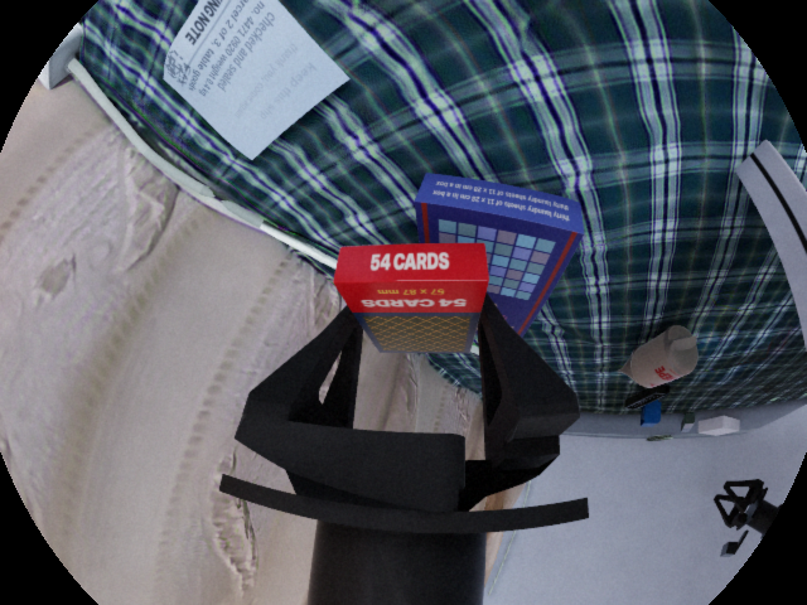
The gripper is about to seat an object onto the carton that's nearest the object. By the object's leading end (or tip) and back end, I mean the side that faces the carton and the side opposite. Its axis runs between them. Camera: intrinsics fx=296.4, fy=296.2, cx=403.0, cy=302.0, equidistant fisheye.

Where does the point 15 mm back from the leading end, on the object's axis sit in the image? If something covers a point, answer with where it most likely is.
(418, 322)

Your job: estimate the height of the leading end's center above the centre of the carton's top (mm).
9.3 mm

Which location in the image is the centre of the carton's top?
(483, 293)

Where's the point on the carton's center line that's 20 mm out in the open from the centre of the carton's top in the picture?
(476, 327)

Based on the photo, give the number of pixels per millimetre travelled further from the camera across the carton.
1.0

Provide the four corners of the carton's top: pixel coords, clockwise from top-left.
(412, 200), (586, 234), (518, 344), (426, 324)

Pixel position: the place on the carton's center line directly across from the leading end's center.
(480, 308)

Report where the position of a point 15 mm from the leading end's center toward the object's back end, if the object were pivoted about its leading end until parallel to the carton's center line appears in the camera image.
(411, 321)

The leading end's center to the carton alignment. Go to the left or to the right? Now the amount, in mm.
right, 32.2 mm

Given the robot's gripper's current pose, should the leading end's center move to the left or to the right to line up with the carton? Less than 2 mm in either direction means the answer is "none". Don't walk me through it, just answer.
right

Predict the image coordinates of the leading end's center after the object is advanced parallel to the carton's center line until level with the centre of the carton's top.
(424, 281)

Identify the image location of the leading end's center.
(419, 295)

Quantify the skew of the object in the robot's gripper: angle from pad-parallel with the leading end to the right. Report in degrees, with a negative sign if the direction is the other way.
0

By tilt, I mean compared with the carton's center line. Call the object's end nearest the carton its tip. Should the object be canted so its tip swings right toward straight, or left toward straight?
Right

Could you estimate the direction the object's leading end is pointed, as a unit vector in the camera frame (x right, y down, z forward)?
[0.05, -0.90, 0.44]

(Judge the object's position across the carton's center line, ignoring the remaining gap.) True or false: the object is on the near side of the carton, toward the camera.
False

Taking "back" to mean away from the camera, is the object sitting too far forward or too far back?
too far back
